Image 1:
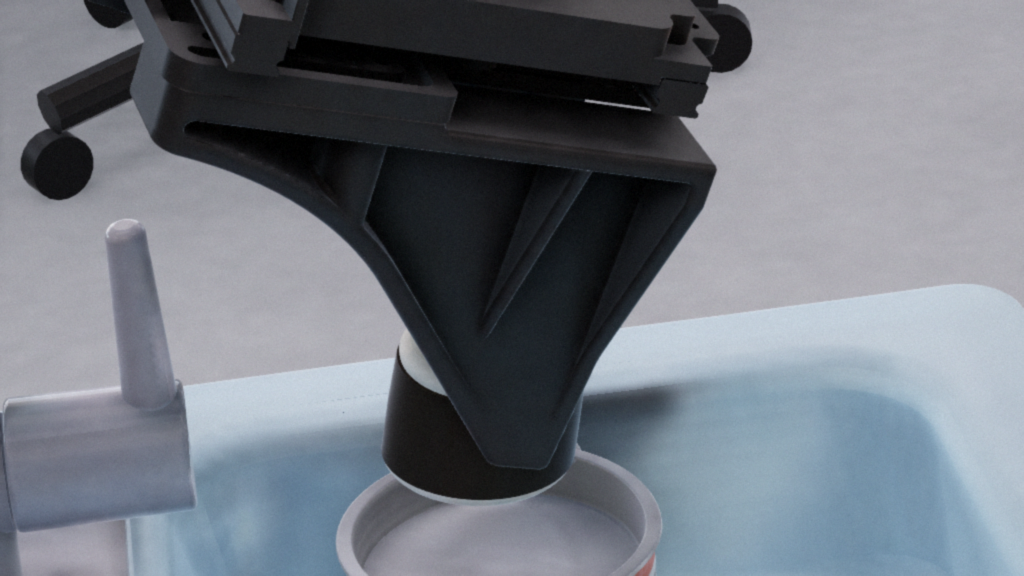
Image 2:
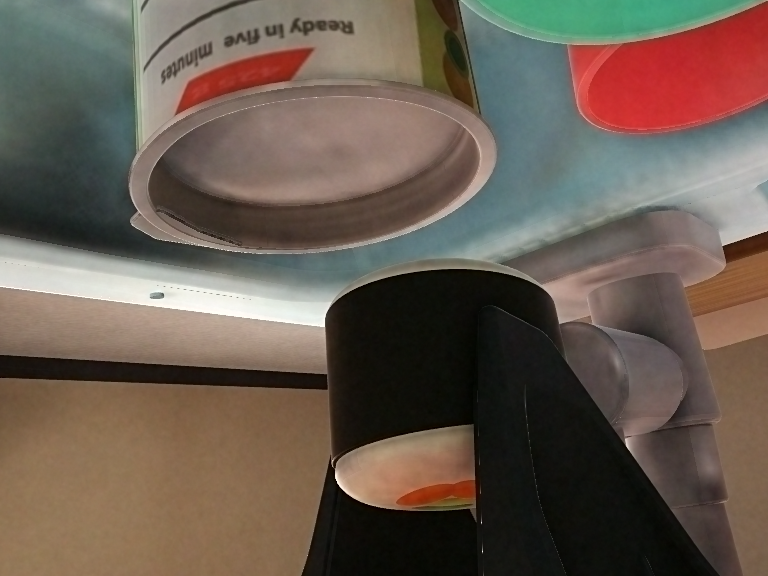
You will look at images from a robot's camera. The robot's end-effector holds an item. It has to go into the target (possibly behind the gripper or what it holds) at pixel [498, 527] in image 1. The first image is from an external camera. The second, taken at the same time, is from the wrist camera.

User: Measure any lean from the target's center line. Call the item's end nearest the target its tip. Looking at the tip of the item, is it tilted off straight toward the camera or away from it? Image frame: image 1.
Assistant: Away

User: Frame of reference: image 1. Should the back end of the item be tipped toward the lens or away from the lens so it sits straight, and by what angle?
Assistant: Away from the lens, 4°

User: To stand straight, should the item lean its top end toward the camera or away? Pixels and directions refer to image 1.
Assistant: away

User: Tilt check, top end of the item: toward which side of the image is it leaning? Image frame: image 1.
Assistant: Right

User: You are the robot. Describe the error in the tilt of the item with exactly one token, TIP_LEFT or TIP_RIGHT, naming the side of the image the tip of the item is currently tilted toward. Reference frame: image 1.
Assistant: TIP_LEFT

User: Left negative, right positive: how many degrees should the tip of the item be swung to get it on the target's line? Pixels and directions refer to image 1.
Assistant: 10°

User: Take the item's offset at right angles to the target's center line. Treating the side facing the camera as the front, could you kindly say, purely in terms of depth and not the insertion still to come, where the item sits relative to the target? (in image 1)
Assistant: In front of it

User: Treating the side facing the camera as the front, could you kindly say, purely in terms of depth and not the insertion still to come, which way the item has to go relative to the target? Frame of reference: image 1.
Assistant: Toward the back

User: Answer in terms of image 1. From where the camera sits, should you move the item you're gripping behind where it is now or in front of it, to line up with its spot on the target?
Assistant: Behind

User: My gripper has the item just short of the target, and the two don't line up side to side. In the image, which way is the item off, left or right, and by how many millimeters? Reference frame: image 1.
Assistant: Left, 4 mm

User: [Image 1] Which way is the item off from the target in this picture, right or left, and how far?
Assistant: Left, 4 mm
